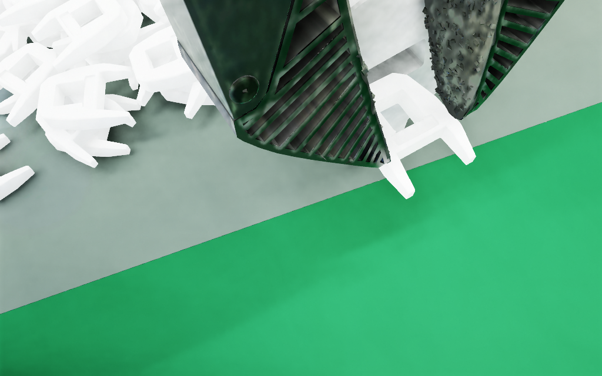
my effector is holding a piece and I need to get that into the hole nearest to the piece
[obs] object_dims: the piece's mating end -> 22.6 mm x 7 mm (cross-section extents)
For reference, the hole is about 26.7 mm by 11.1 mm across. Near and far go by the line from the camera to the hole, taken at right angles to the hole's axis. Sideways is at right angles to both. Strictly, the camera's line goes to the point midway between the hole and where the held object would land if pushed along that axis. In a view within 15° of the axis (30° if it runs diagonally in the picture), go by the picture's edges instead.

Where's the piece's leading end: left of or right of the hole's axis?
left
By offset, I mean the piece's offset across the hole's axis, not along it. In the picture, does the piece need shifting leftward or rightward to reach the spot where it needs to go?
It needs shifting rightward.
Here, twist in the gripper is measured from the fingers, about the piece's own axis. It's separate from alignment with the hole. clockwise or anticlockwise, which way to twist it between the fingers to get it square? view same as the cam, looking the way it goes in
anticlockwise
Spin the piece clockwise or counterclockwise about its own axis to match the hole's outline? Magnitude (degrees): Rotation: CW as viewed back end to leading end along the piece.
7 deg counterclockwise
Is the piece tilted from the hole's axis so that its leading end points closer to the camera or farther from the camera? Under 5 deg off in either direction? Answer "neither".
closer
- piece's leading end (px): (373, 87)
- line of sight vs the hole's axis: 59 deg
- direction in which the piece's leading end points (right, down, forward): [-0.52, -0.78, 0.35]
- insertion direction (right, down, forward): [-0.50, -0.73, 0.46]
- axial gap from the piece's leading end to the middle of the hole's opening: 2 mm
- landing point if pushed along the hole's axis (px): (369, 82)
